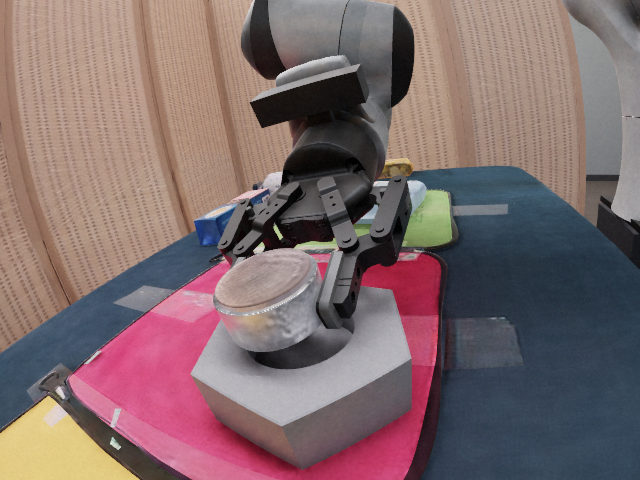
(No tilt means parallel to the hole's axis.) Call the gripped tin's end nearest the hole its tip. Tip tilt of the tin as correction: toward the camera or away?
As correction, the tip should be tilted 4° toward the camera.
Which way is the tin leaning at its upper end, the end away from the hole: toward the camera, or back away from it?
Toward the camera
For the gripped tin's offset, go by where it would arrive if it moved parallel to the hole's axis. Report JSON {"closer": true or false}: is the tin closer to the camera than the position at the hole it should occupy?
{"closer": false}
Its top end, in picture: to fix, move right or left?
right
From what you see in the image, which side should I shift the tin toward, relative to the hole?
The right
